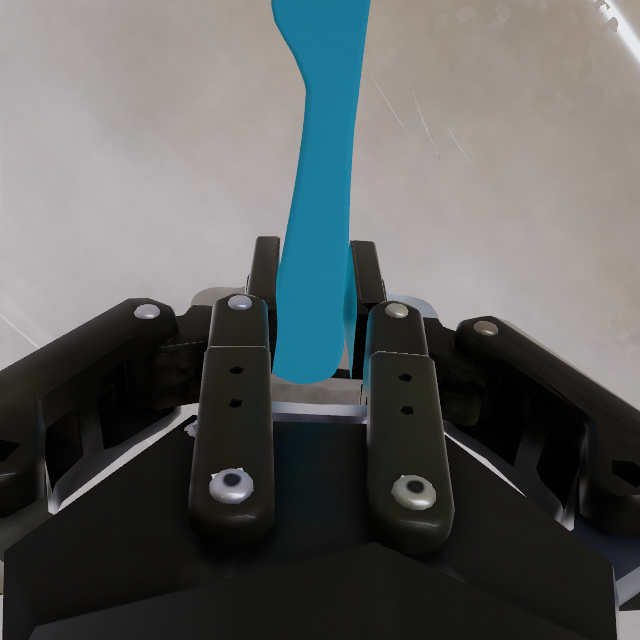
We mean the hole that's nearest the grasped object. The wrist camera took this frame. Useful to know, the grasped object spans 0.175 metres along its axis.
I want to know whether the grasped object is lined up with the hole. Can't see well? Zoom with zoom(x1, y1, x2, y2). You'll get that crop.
zoom(150, 60, 520, 430)
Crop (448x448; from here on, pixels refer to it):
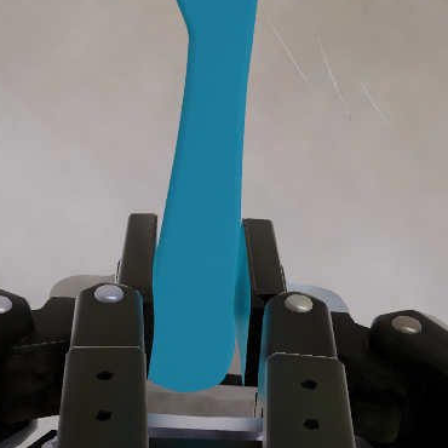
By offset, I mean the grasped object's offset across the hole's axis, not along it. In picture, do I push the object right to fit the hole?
Yes
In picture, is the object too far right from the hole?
No
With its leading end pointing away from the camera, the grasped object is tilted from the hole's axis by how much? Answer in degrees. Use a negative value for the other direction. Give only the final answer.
14.4
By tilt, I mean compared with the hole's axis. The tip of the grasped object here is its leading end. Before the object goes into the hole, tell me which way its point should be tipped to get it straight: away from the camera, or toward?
Toward
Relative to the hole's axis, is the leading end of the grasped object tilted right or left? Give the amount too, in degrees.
0.8 deg left
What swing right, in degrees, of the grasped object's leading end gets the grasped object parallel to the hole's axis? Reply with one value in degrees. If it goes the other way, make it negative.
0.8
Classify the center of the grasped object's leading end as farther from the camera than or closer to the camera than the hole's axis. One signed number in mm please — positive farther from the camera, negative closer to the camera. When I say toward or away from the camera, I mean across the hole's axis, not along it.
-11.8
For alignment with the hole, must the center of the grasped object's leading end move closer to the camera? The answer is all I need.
No
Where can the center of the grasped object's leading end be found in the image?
[182, 387]
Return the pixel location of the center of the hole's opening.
[205, 377]
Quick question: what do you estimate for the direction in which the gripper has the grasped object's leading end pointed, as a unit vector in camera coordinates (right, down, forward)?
[-0.10, 0.83, 0.55]
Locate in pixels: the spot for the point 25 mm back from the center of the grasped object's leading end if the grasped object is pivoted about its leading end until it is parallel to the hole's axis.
[191, 297]
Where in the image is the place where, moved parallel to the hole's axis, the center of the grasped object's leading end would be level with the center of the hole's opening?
[181, 393]
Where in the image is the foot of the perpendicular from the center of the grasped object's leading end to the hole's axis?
[206, 372]
